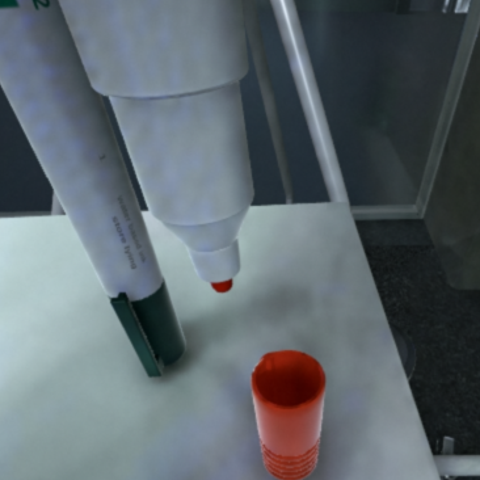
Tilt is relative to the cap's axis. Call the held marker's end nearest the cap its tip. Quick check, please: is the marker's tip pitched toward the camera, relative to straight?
Yes

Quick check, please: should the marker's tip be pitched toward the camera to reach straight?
No

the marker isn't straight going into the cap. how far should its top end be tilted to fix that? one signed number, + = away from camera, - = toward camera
-5.3°

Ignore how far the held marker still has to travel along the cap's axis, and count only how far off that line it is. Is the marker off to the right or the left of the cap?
It's off to the left.

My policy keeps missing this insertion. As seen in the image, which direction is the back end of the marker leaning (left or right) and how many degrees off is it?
Left, 2.5 degrees

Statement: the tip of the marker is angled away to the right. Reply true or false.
true

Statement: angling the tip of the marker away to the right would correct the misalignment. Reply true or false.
false
